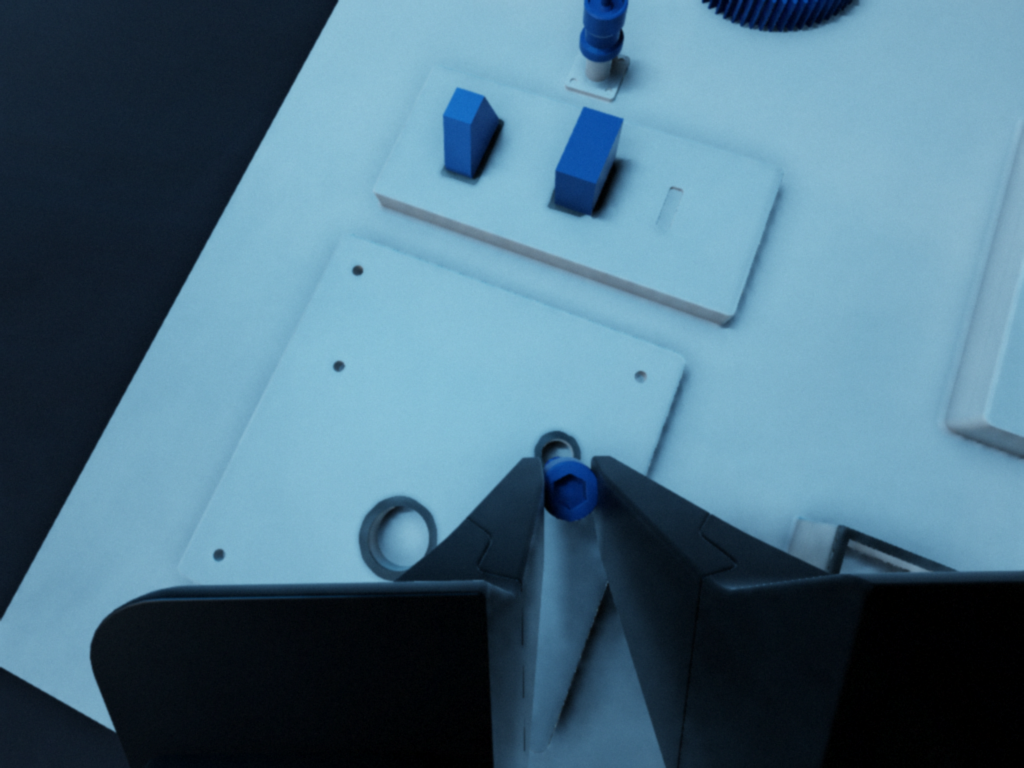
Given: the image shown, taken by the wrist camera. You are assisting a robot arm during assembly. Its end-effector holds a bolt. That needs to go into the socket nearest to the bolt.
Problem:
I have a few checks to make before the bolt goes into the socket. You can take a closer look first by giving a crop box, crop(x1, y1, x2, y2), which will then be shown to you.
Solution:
crop(490, 410, 600, 520)
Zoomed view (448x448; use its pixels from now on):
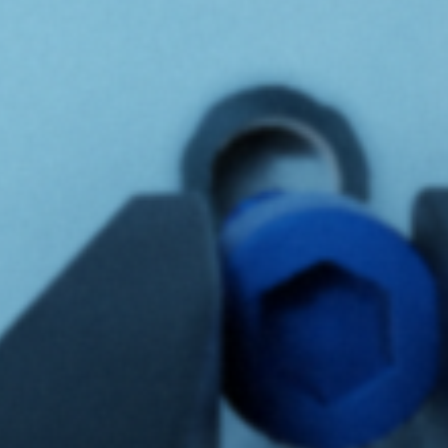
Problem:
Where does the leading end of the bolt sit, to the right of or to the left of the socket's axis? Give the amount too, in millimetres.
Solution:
0.0 mm
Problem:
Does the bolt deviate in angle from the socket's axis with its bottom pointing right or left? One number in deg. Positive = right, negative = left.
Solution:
-3
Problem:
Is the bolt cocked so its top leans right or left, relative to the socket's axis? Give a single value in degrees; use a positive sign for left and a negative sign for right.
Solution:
-3
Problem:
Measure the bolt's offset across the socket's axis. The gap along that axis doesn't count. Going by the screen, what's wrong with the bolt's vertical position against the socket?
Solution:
It's low
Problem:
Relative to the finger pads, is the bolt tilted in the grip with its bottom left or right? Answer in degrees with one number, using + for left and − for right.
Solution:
0
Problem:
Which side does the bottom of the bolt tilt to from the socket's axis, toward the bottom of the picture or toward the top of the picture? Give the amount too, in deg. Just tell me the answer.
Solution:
up, 9°
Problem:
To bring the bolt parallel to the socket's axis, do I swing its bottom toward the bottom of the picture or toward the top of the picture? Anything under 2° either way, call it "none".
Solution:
down
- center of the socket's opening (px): (274, 181)
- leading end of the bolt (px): (278, 250)
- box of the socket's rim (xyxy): [210, 115, 339, 247]
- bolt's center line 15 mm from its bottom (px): (301, 289)
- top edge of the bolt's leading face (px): (278, 188)
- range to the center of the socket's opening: 13.4 cm
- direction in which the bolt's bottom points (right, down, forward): [0.01, 0.04, 1.00]
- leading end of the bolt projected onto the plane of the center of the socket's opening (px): (276, 251)
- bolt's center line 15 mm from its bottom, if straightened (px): (284, 248)
